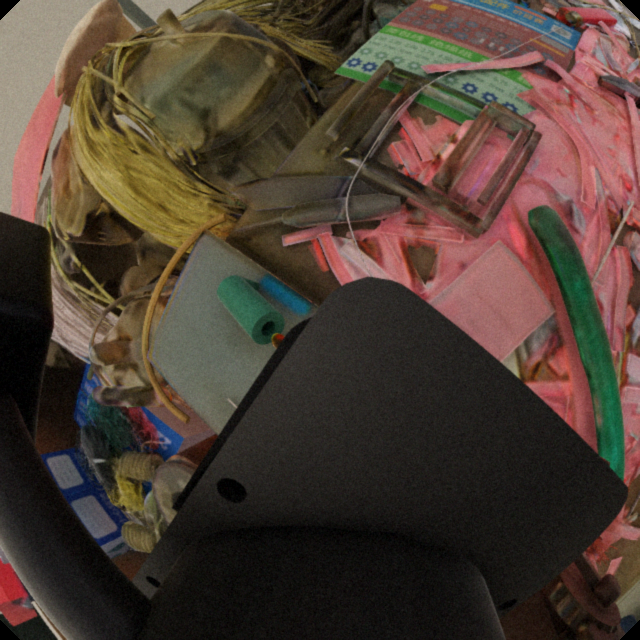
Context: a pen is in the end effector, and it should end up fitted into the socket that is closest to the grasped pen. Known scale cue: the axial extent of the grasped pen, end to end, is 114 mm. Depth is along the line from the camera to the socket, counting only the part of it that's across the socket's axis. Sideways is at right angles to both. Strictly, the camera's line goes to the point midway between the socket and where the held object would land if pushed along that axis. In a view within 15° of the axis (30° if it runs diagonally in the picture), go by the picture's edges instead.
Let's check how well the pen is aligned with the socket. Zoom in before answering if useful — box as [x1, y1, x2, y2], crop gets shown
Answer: [230, 290, 330, 390]
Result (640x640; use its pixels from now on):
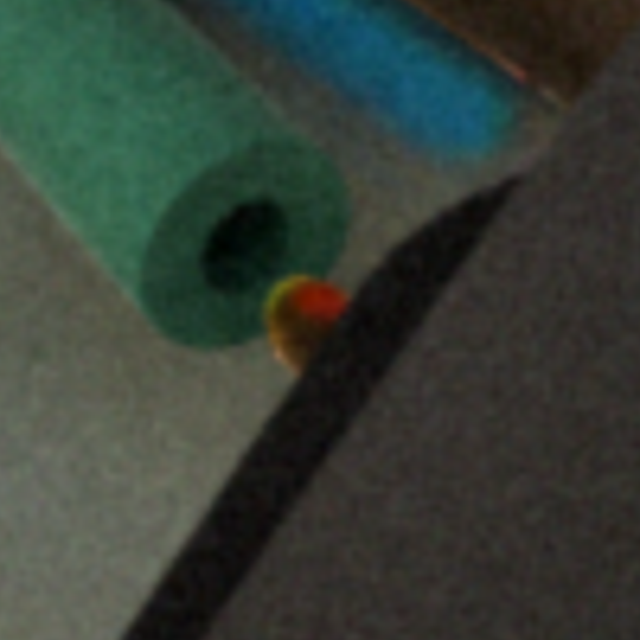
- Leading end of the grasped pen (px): (290, 300)
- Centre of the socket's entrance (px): (247, 248)
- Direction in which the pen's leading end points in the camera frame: [-0.61, -0.51, 0.60]
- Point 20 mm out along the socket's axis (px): (366, 370)
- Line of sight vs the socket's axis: 46°
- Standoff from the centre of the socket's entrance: 4.1 mm
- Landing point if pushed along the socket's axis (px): (268, 277)

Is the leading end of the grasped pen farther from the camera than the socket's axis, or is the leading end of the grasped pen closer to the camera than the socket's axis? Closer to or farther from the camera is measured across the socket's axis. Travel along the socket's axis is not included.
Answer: Farther

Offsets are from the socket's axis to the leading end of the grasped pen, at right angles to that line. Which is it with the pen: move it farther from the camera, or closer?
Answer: Move it closer to the camera, 4.8 mm.
